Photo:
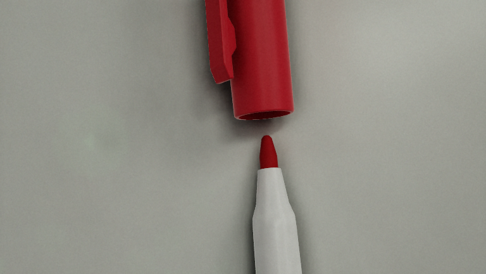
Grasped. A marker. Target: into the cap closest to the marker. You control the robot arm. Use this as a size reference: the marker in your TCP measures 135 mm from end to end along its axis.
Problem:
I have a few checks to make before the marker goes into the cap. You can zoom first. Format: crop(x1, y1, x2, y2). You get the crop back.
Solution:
crop(110, 44, 340, 274)
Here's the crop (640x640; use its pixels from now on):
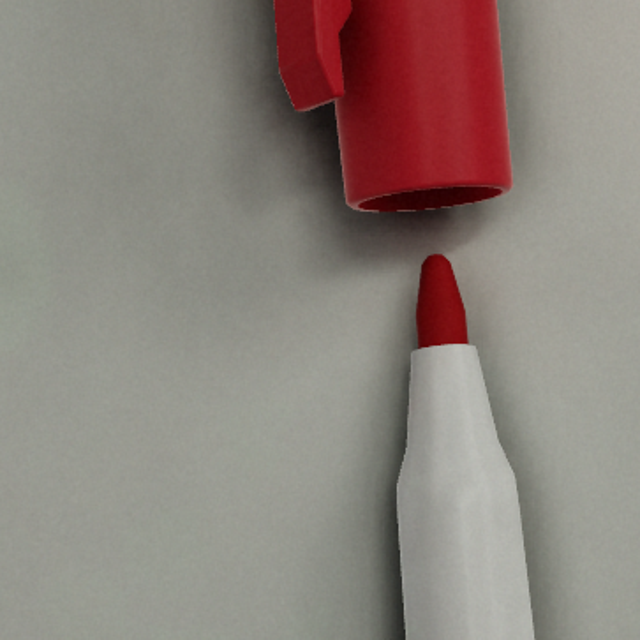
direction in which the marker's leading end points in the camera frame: [-0.08, -0.97, 0.22]

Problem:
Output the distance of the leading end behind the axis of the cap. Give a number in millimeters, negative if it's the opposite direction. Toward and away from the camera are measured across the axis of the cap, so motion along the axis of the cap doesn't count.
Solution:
5.6

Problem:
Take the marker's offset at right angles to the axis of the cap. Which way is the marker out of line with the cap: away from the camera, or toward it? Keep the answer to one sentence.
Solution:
It is out of line away from the camera.
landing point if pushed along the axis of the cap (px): (430, 209)
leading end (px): (435, 253)
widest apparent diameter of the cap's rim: 143 px
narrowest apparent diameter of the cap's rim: 19 px

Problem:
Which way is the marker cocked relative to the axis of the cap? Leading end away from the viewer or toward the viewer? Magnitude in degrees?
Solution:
away, 6.8 degrees
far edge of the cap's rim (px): (431, 208)
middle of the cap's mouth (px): (430, 198)
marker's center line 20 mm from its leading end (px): (462, 551)

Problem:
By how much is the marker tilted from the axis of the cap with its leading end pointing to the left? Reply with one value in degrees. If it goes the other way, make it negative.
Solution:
-0.5
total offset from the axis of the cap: 5.6 mm
